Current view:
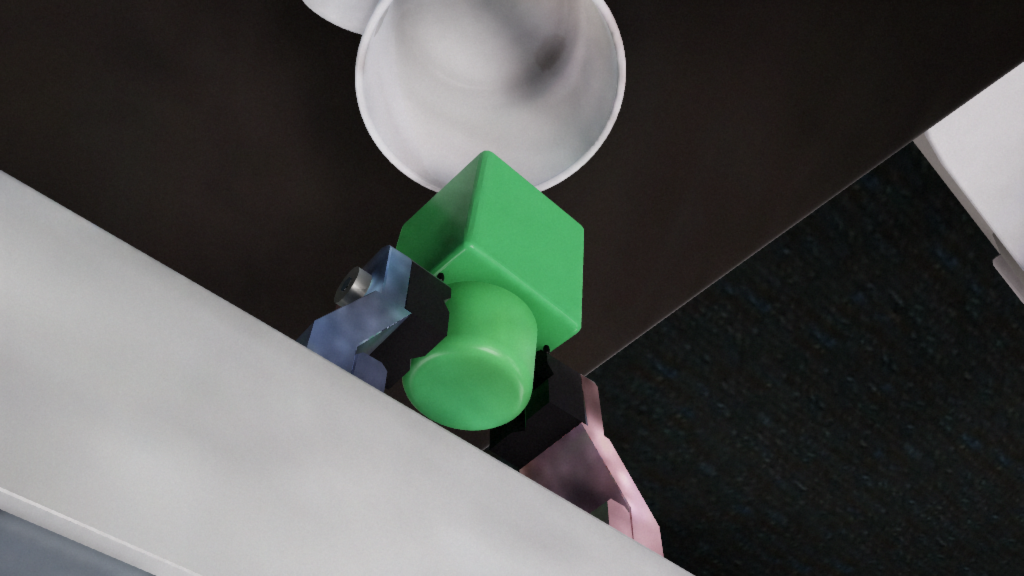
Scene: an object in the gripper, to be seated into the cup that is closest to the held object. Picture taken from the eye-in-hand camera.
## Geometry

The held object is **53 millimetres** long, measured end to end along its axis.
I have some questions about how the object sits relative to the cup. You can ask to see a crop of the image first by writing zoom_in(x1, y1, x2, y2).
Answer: zoom_in(300, 0, 840, 540)
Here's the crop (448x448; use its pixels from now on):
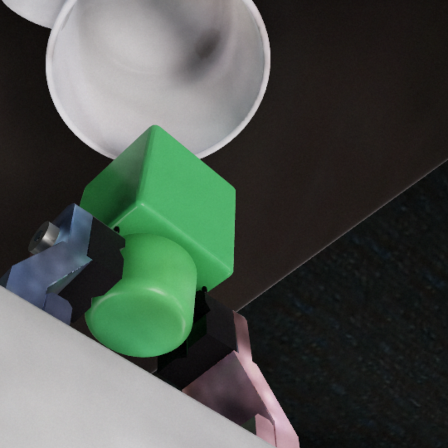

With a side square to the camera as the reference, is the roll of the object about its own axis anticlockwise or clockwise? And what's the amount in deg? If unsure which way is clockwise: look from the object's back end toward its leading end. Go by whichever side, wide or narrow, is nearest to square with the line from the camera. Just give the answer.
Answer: 34 degrees clockwise
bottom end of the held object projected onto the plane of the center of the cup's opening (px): (158, 155)
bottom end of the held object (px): (159, 188)

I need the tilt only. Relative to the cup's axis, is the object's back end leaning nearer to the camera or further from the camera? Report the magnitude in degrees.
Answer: 4 degrees further

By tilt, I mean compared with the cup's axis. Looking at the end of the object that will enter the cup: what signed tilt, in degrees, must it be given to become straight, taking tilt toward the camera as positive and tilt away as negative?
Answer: -4°

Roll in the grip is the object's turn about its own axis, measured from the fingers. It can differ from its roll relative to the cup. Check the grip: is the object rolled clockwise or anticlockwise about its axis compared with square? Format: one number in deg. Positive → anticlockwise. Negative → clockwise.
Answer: -1

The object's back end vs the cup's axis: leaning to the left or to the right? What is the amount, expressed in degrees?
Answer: 8 degrees left

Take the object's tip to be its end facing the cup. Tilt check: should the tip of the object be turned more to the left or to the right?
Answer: left
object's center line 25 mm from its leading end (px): (150, 245)

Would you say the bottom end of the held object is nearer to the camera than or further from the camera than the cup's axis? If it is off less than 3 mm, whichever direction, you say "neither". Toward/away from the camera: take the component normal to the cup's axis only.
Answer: further

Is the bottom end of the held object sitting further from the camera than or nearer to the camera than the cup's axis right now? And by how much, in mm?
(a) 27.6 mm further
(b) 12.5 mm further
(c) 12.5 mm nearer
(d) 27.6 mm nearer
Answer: a
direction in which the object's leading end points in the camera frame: [0.08, -0.64, 0.76]
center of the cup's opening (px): (158, 69)
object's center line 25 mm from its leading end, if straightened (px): (162, 240)
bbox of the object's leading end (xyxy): [82, 119, 239, 247]
